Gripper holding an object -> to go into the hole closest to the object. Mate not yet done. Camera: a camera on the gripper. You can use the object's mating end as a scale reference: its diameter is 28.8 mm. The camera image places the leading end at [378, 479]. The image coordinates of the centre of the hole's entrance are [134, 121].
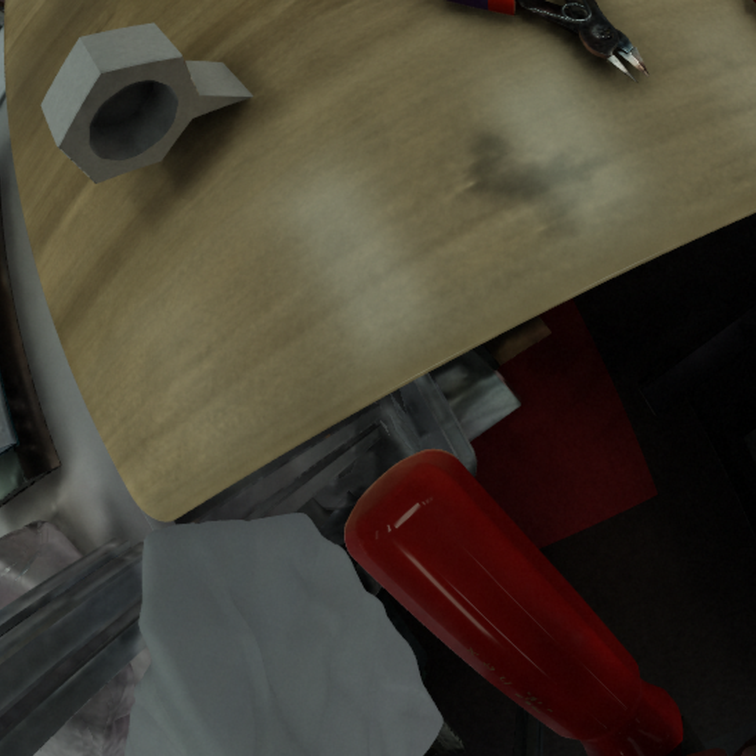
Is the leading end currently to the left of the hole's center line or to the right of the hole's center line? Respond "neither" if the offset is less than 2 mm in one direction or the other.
neither
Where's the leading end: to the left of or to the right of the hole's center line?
left
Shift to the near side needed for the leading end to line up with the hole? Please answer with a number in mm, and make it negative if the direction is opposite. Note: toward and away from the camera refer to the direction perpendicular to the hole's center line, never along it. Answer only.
-14.0
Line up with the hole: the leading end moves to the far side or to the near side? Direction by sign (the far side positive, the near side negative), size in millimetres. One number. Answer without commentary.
+14.0
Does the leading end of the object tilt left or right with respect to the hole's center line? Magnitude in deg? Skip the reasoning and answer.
left, 5.1°
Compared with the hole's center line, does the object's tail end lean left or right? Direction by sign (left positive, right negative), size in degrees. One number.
-5.1
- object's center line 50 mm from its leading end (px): [531, 636]
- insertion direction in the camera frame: [-0.60, -0.79, -0.12]
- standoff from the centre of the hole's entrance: 127.3 mm
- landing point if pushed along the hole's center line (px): [112, 97]
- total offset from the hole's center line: 14.1 mm
